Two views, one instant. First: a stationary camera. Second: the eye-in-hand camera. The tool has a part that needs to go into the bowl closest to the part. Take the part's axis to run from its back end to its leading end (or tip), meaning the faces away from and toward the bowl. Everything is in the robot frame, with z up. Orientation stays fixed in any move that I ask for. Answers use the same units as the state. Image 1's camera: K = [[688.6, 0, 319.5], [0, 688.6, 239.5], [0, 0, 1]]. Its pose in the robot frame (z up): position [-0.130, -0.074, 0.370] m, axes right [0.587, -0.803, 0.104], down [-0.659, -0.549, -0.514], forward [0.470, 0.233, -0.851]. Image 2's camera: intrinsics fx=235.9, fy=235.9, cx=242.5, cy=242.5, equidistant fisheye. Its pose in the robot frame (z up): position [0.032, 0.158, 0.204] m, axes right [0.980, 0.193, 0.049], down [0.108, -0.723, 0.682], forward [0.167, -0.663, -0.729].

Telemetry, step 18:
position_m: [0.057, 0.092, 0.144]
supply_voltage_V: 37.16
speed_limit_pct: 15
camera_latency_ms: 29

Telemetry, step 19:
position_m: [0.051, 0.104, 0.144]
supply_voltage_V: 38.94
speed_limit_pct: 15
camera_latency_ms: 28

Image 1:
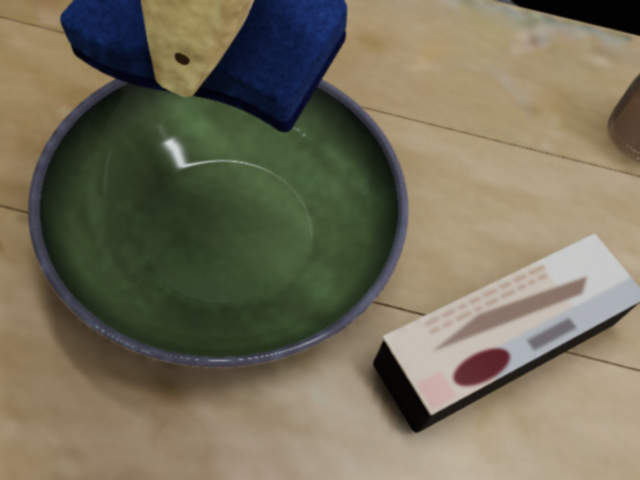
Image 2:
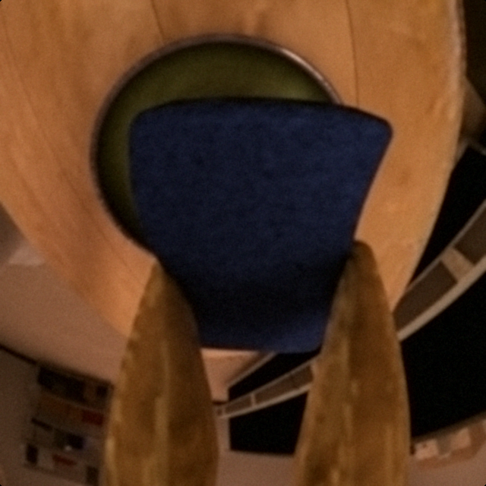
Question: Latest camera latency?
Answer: 28 ms

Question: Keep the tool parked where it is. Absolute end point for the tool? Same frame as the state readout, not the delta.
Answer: [0.051, 0.104, 0.144]

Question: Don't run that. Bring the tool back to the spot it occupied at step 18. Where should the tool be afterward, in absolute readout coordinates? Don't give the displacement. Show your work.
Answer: Now at [0.051, 0.104, 0.144]
Move by [0.006, -0.012, 0.000]
x: 0.051 + 0.006 = 0.057
y: 0.104 - 0.012 = 0.092
z: 0.144 + 0.000 = 0.144
Answer: [0.057, 0.092, 0.144]

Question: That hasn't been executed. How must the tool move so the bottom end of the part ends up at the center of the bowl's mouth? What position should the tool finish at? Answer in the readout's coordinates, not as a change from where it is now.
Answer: [0.036, 0.084, 0.062]
